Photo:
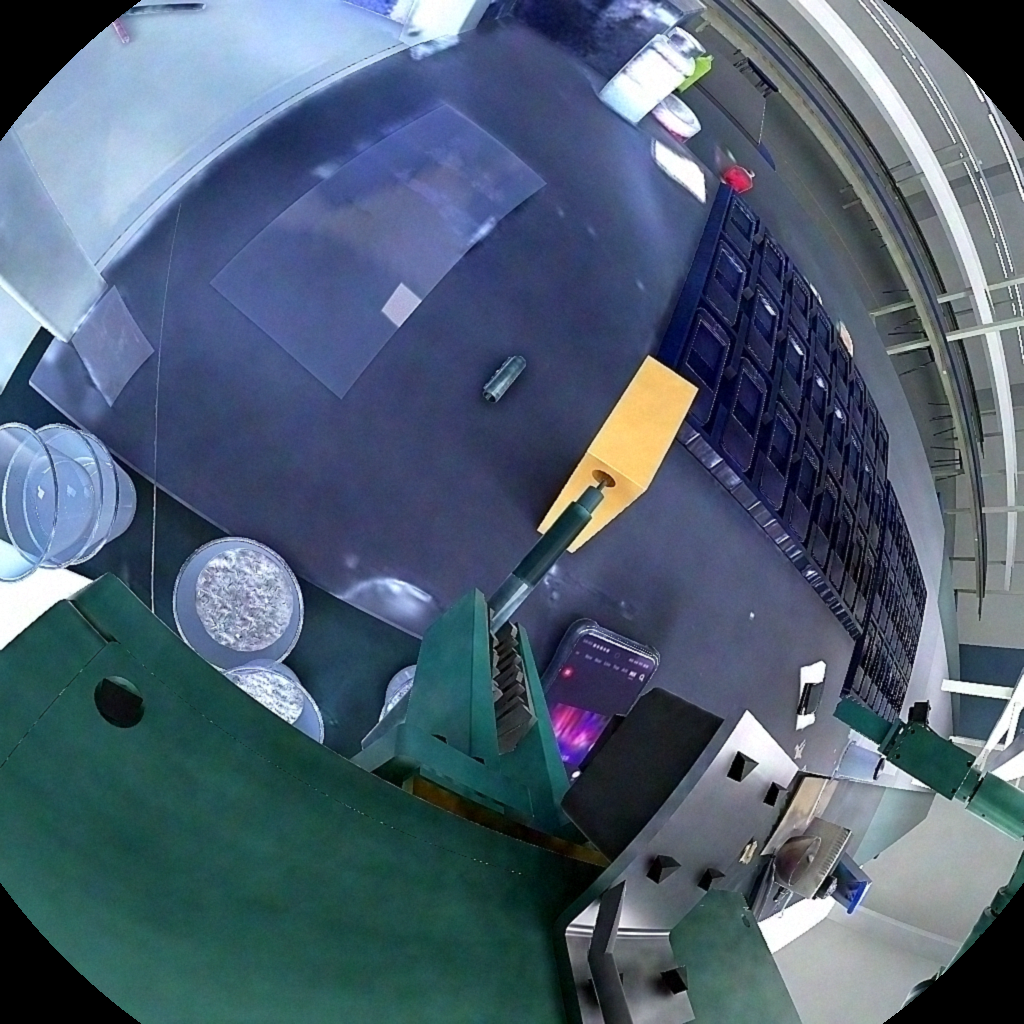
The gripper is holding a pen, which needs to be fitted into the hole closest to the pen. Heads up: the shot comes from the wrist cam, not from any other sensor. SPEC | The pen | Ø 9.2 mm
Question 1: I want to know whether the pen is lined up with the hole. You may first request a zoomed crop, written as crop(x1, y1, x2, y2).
crop(500, 410, 660, 570)
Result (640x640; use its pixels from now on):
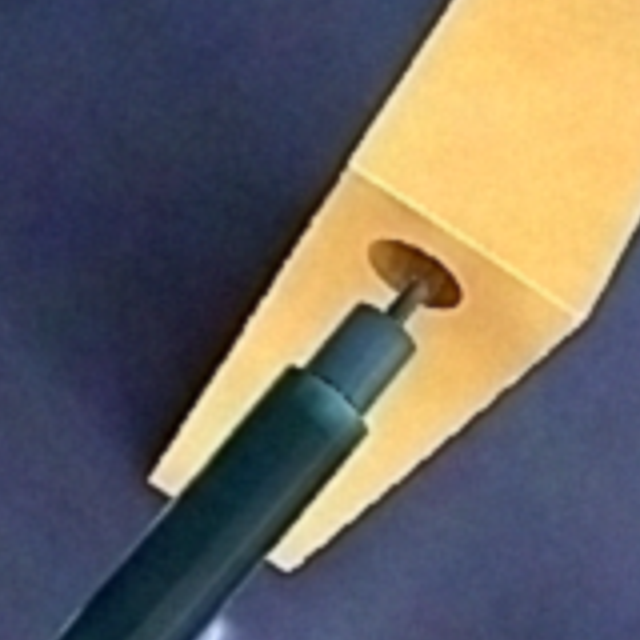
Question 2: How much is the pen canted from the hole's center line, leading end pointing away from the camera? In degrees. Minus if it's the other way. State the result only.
-7
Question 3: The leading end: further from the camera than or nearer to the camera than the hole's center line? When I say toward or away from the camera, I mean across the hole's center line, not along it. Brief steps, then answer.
Leading end at [423, 281], hole at [414, 274]
Gap along the axis ≈ 5.1 mm
Pushed straight in, it lands at [450, 237]
Its miss has a component of 50.3 px nearer to the camera
Scale that way ≈ 5.17 px/mm
Offset = 50.3 / 5.17 = 9.7 mm
=> Nearer
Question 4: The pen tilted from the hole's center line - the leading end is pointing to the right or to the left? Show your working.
Leading end at [423, 281]
30 mm back along its center line: [206, 545]
If it were straight, that would be at [248, 564]
The difference has a component of 46.9 px to the left
At about 12.2 px/mm, that's 46.9 / 12.2 = 3.8 mm
Its rear end leans asin(3.8 / 30) = 7° that way, so its leading end points to the right
=> Right
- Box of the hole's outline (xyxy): [367, 239, 462, 309]
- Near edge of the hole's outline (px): [427, 252]
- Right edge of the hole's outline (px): [460, 303]
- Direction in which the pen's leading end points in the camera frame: [0.65, -0.74, 0.16]
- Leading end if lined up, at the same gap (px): [388, 316]
